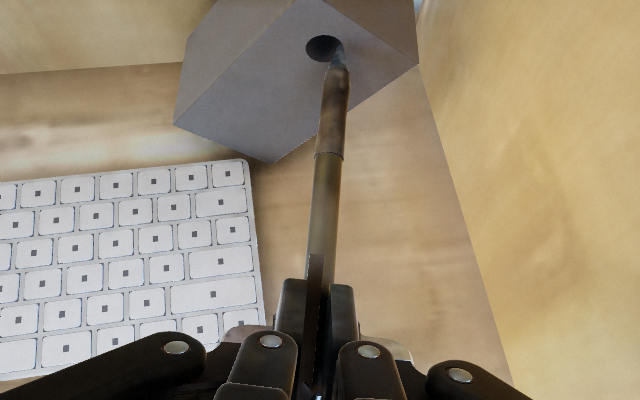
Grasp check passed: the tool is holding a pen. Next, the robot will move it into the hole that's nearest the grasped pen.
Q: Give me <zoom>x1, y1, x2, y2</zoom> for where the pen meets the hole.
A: <zoom>290, 0, 430, 140</zoom>
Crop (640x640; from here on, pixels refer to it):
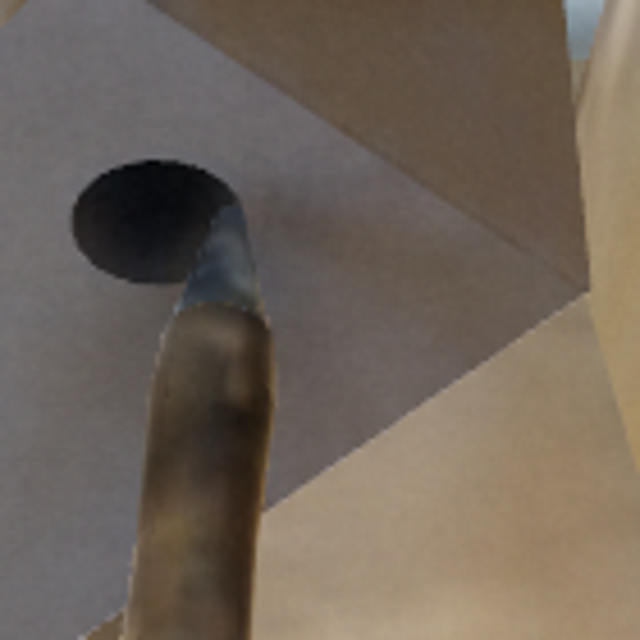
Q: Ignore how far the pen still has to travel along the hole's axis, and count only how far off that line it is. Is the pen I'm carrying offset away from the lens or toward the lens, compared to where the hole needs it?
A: It's offset toward the lens.
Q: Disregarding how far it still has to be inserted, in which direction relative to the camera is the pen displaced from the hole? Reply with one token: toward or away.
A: toward
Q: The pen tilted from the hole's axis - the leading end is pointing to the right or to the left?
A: Right
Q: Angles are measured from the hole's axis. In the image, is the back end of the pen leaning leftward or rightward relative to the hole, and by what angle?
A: Leftward, 4°
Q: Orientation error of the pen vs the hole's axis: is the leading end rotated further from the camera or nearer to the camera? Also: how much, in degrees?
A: 2° nearer
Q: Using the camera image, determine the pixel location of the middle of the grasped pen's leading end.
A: [230, 213]
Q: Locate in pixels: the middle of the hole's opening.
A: [158, 225]
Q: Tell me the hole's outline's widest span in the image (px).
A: 174
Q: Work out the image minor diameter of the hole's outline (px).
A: 124
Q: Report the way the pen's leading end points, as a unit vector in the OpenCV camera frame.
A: [0.09, -0.91, 0.41]
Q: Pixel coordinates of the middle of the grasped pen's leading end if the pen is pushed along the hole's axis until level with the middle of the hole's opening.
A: [230, 195]
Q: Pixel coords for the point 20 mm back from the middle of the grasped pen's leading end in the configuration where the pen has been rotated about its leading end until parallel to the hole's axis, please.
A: [231, 401]
